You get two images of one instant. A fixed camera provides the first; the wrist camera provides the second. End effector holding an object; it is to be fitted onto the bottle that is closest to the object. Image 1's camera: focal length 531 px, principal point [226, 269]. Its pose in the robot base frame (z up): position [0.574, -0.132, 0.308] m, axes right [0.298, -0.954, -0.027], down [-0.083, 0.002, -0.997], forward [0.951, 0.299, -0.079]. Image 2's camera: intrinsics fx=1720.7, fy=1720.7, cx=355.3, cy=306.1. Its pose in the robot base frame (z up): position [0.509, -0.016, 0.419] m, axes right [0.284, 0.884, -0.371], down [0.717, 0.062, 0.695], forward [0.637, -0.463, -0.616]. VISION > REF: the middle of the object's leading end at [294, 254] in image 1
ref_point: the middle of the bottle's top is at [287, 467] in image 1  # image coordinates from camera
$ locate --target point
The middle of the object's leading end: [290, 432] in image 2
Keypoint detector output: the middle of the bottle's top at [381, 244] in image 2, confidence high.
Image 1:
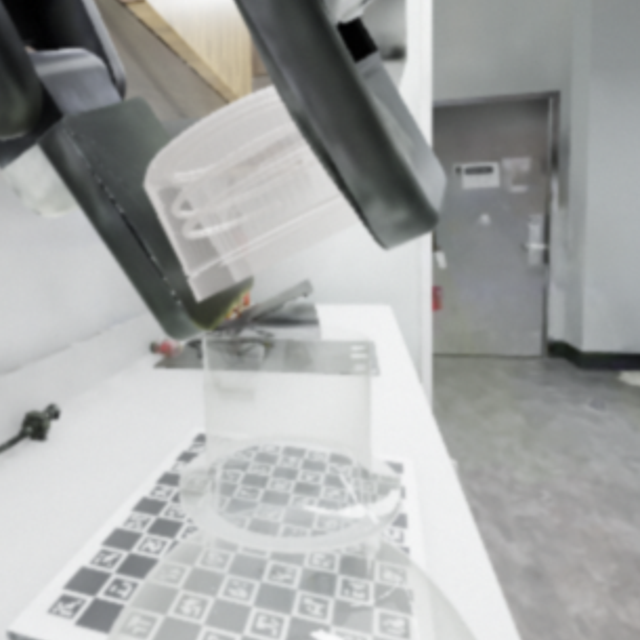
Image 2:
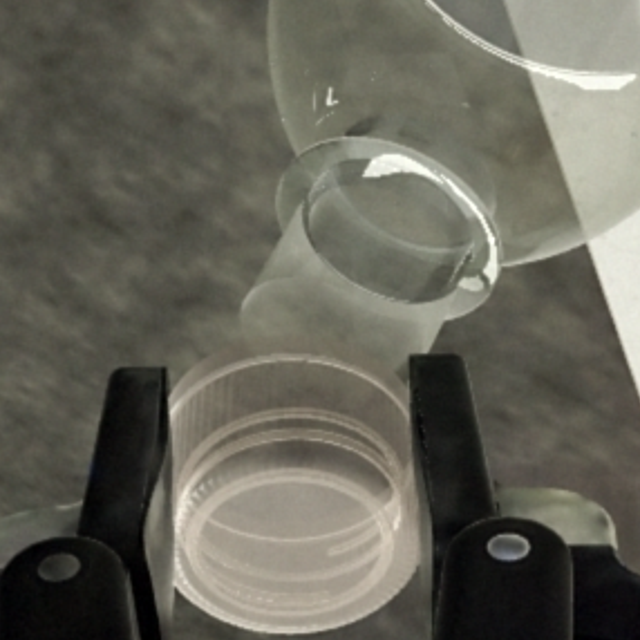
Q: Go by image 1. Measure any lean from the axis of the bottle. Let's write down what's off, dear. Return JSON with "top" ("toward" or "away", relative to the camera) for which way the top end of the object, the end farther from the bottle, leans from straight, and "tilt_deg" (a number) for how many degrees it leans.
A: {"top": "away", "tilt_deg": 3}
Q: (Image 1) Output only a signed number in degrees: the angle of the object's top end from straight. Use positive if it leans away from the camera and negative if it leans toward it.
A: 3
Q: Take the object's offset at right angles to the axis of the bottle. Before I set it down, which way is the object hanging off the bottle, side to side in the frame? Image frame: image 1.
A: Right
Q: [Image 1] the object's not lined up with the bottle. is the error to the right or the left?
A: to the right
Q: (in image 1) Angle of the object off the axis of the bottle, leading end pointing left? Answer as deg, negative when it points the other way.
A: -25
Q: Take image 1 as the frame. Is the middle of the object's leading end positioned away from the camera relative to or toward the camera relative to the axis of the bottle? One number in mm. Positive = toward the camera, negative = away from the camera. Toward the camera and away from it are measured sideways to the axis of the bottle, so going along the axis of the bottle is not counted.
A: -3
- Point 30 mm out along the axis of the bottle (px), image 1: [283, 258]
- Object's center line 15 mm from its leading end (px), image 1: [248, 161]
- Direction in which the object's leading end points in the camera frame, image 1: [0.44, 0.90, -0.03]
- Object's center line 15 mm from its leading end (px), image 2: [291, 522]
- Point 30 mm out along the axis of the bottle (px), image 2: [290, 413]
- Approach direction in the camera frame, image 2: [0.37, -0.69, 0.62]
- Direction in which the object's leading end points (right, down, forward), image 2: [-0.04, -0.63, 0.77]
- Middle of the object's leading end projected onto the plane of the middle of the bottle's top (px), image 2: [381, 261]
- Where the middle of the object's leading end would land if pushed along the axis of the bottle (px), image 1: [297, 458]
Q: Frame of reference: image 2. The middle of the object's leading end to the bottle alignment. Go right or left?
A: Left
